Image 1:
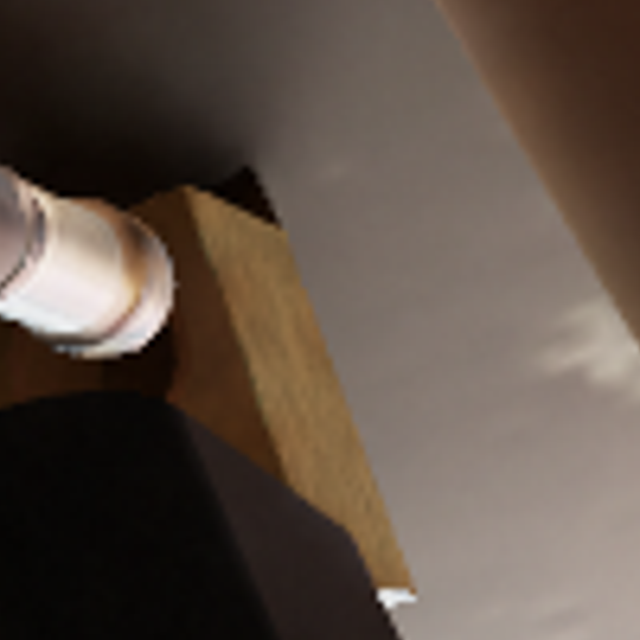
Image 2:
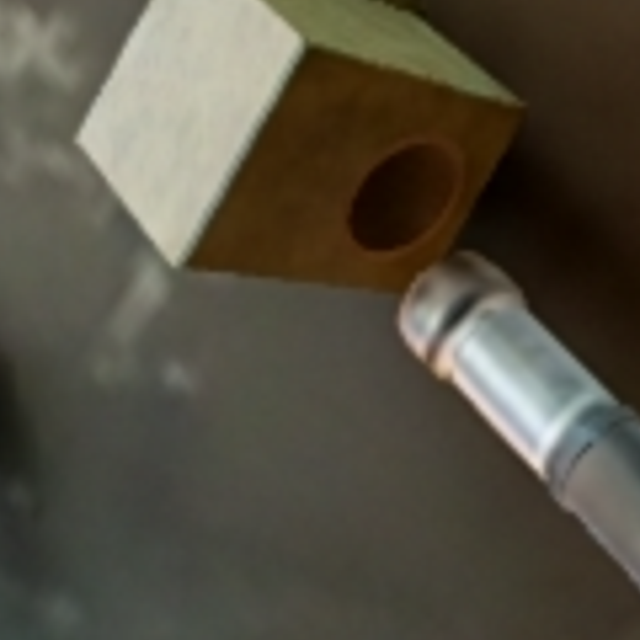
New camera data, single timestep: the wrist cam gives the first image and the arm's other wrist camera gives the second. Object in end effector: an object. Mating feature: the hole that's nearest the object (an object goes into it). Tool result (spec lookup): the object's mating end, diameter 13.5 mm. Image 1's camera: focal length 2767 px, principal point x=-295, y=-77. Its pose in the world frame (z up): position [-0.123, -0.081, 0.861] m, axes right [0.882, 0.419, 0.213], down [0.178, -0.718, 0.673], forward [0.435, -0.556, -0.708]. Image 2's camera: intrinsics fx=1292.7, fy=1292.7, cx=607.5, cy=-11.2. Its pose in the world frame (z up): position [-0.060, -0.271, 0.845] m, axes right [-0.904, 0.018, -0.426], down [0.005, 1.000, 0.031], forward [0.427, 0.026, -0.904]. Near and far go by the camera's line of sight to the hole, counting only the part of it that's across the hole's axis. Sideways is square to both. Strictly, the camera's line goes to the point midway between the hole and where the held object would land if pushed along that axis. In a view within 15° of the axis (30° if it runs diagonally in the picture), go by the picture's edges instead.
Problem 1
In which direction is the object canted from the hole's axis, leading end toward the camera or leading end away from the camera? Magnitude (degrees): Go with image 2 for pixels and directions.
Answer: Toward, 1 degree
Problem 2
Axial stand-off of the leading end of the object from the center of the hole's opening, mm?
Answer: 9.9 mm
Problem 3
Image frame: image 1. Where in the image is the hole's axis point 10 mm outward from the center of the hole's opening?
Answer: x=56, y=346
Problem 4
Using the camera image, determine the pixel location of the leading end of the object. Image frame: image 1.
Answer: x=111, y=287
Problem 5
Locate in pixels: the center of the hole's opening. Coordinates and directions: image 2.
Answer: x=404, y=198
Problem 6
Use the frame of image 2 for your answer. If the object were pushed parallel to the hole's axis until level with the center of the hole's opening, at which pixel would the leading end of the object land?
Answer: x=396, y=247
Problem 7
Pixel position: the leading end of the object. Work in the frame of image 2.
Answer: x=439, y=292
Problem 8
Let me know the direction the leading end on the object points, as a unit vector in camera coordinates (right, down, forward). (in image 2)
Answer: [-0.64, -0.44, 0.63]
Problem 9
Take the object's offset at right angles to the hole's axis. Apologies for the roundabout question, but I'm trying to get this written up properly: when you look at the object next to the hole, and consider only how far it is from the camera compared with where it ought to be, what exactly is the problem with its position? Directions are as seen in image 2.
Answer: It's too far from the camera
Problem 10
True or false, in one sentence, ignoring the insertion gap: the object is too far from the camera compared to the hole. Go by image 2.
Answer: True, it is too far from the camera.
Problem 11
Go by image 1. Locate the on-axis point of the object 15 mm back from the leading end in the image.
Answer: x=45, y=261
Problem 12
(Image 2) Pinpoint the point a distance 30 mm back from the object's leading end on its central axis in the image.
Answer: x=595, y=455
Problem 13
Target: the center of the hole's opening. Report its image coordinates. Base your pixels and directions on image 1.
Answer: x=98, y=358
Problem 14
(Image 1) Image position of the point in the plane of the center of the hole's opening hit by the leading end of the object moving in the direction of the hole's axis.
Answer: x=151, y=301
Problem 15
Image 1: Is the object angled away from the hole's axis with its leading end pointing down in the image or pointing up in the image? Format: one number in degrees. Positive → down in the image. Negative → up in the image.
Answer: 1
